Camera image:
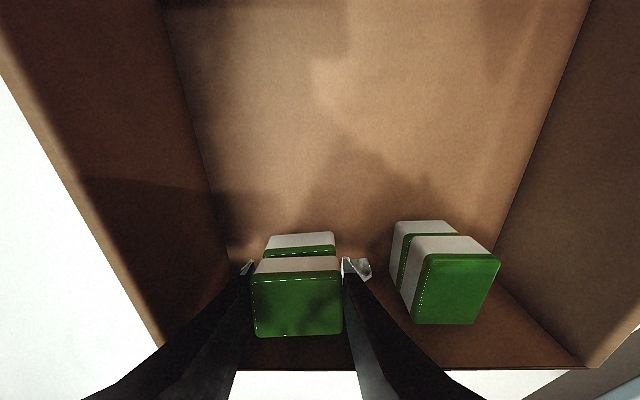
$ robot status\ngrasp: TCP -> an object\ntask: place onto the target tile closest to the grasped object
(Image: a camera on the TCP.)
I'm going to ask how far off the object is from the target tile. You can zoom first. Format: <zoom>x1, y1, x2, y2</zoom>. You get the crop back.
<zoom>220, 220, 370, 370</zoom>
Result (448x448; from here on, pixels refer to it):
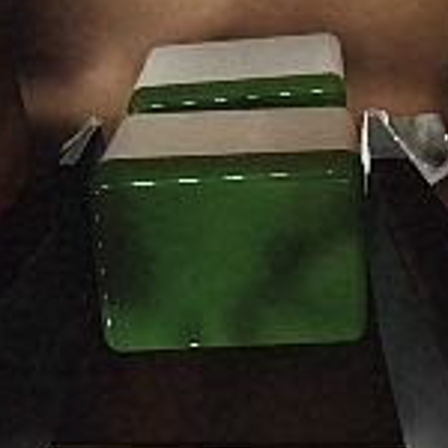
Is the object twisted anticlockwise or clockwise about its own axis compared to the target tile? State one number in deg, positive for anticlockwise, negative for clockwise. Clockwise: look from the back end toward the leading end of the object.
-3
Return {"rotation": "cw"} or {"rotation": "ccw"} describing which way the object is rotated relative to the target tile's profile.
{"rotation": "cw"}
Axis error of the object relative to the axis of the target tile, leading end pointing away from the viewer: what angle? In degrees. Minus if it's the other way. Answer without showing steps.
12
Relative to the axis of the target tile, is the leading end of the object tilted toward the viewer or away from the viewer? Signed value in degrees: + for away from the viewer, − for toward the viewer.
12
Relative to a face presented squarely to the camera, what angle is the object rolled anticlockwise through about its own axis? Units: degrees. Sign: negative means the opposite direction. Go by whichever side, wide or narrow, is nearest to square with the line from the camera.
9
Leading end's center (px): (241, 182)
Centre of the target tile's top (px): (243, 161)
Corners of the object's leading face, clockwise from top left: (122, 110), (350, 101), (352, 249), (137, 259)
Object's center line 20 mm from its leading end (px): (231, 258)
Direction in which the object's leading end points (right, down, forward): [-0.02, -0.20, 0.98]
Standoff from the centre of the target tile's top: 5.7 mm
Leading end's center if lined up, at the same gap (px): (240, 183)
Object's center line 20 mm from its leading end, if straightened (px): (229, 277)
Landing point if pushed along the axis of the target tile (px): (244, 160)
